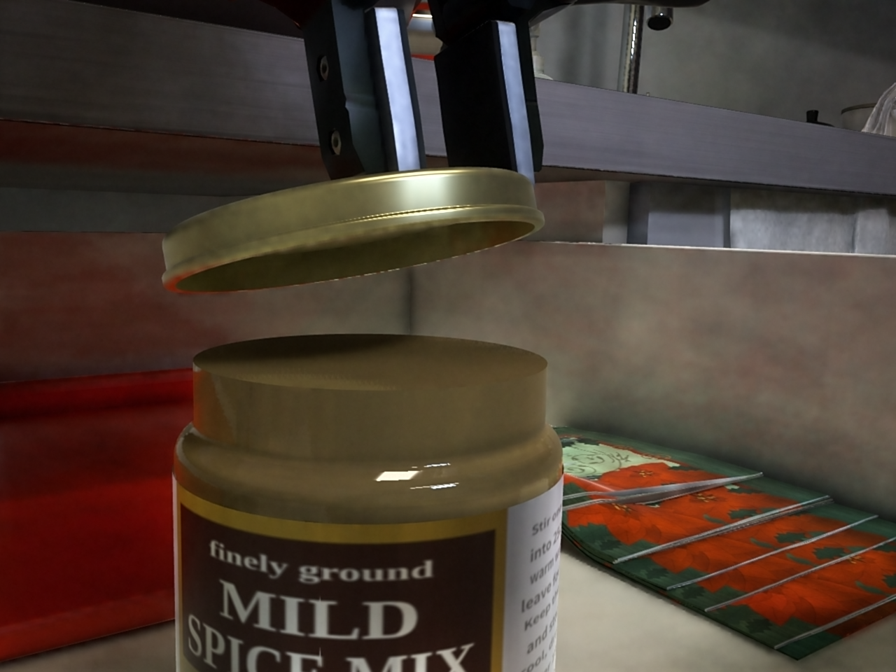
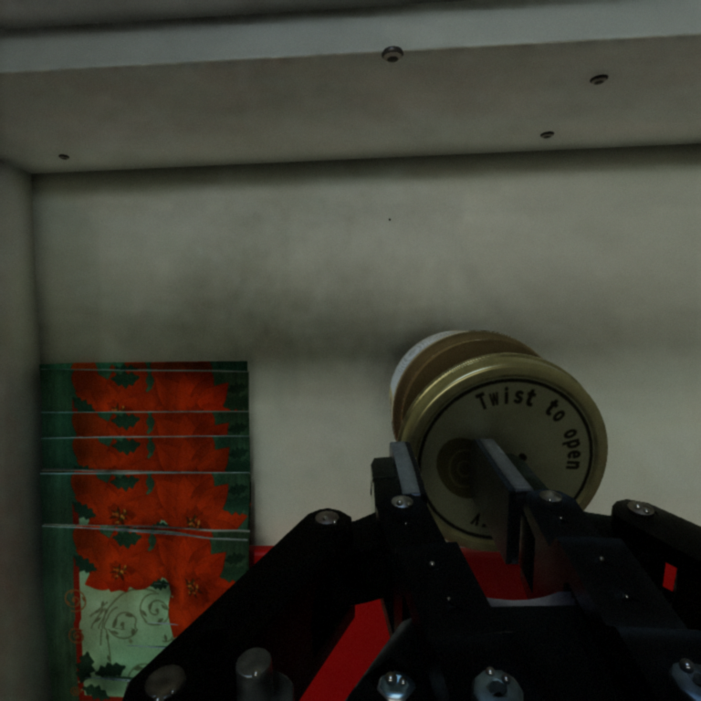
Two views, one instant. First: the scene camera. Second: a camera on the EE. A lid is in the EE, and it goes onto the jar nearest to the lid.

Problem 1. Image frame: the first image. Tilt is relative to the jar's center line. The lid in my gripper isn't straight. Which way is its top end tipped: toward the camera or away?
Away from the camera.
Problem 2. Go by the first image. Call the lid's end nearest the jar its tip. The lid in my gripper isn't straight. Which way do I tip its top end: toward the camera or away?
Toward the camera.
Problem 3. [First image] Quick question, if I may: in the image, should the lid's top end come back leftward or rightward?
It should come back 10.7° rightward.
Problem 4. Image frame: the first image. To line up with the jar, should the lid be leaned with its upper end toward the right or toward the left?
Its upper end should be leaned toward the right.
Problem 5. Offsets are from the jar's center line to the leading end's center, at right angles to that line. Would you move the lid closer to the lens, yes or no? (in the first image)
Yes
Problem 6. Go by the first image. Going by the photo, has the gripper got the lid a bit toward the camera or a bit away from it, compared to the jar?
A bit away from the camera, 5.7 mm.
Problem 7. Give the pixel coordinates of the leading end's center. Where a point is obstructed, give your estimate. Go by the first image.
(359, 260)
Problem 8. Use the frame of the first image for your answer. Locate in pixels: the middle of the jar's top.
(373, 356)
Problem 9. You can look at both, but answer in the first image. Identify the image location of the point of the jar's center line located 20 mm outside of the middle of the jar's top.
(375, 251)
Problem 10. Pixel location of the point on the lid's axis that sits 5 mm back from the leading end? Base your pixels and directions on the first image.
(354, 234)
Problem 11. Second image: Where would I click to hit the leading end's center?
(497, 451)
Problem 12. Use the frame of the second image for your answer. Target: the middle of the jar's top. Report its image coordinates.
(486, 423)
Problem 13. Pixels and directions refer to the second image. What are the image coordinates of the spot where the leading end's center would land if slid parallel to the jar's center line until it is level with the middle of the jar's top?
(486, 440)
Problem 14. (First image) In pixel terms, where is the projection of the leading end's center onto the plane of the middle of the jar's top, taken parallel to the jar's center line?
(358, 351)
